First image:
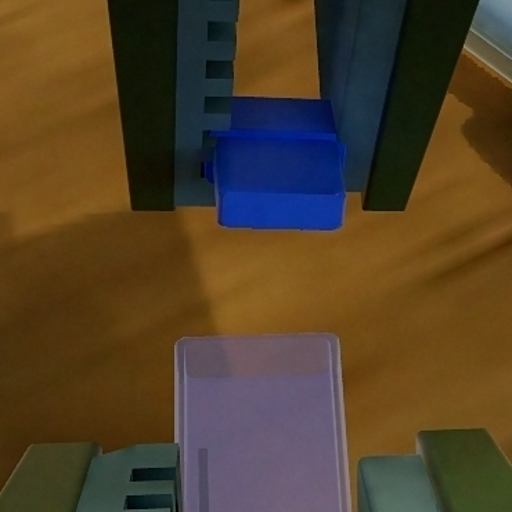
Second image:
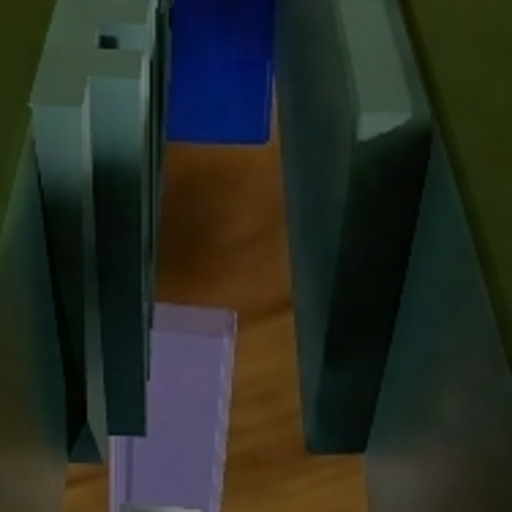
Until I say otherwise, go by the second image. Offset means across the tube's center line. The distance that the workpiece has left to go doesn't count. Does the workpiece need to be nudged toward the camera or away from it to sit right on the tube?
Toward it

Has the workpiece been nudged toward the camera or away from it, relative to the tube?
Away from it

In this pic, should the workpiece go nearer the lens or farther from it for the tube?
Nearer

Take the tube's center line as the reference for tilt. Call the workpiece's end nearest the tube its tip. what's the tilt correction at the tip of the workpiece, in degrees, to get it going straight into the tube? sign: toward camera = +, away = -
-11°

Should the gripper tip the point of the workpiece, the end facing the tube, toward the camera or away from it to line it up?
Away from it

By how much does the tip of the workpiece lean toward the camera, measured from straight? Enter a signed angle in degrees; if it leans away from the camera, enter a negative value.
11°

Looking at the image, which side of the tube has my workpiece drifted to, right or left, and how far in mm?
Right, 2.3 mm

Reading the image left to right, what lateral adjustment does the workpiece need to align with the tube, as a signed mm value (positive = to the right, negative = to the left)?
-2.3 mm
